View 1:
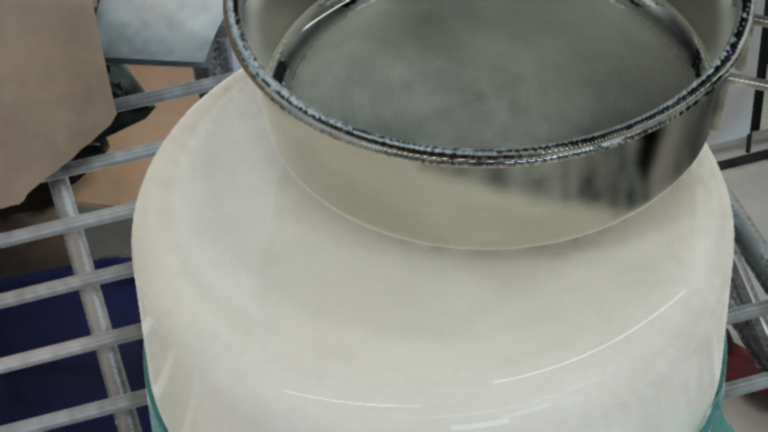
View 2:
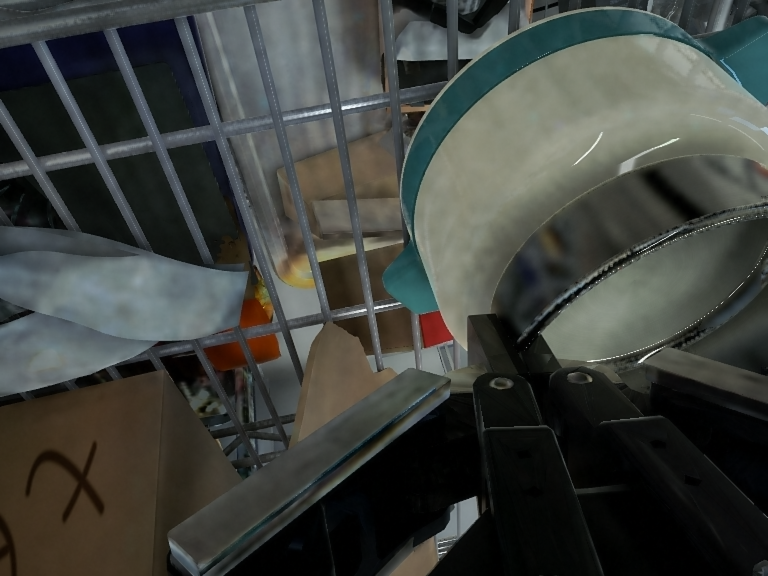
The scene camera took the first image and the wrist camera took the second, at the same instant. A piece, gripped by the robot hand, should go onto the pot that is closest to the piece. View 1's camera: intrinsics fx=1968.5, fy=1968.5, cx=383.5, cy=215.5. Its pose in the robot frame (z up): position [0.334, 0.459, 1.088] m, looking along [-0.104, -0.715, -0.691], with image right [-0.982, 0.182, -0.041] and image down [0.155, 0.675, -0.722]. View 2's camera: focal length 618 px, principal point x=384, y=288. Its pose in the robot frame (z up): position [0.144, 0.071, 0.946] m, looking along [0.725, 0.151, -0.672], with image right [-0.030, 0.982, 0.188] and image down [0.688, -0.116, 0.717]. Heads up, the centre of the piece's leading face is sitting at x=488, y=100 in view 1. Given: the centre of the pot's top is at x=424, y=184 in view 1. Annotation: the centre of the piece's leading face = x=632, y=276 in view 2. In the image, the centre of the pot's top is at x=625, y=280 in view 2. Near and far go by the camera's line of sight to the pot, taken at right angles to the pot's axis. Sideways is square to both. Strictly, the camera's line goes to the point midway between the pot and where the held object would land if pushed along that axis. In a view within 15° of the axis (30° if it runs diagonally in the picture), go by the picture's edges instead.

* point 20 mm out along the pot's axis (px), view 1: x=421, y=106
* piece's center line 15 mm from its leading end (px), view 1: x=487, y=40
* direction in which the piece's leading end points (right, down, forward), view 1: [0.04, 0.72, 0.69]
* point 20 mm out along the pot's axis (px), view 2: x=655, y=327
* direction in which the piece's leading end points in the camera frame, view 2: [-0.19, -0.72, 0.67]
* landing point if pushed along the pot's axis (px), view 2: x=615, y=249
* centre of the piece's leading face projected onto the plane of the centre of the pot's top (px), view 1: x=488, y=144
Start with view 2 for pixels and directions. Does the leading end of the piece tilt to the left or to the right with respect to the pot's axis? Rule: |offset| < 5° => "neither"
neither
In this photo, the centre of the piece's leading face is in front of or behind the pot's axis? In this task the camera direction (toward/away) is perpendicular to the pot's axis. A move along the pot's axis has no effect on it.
in front
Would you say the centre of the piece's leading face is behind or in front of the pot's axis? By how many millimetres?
17.0 mm in front
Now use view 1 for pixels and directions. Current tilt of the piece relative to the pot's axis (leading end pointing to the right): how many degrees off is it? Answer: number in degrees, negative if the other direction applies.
0
